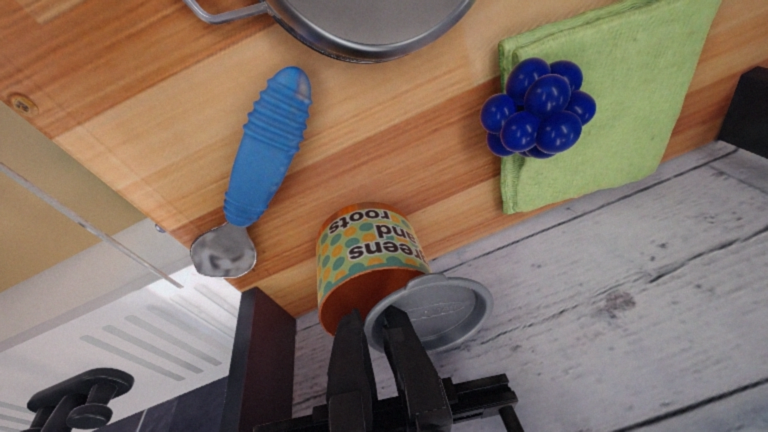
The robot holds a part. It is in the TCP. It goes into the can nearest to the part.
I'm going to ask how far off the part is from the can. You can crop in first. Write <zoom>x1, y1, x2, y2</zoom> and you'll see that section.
<zoom>300, 102, 630, 432</zoom>
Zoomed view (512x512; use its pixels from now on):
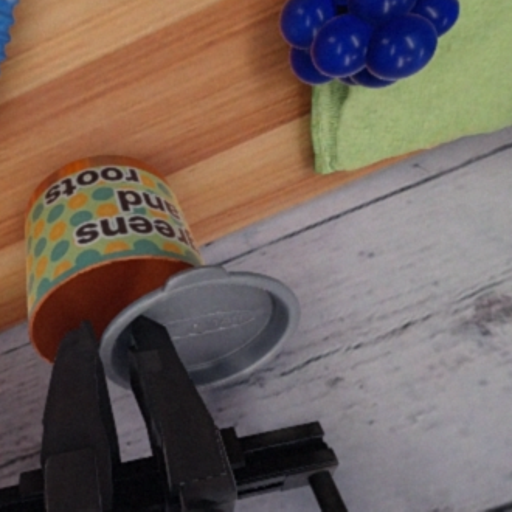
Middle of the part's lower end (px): [195, 325]
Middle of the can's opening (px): [126, 322]
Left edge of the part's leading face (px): [115, 346]
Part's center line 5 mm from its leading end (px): [199, 338]
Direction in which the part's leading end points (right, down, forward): [-0.17, -0.63, 0.76]
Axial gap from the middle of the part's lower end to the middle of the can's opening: 5.6 mm
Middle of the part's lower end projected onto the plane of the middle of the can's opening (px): [190, 310]

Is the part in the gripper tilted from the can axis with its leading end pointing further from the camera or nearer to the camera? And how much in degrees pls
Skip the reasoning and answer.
Nearer, 1°

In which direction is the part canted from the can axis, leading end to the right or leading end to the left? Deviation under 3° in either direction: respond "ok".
ok
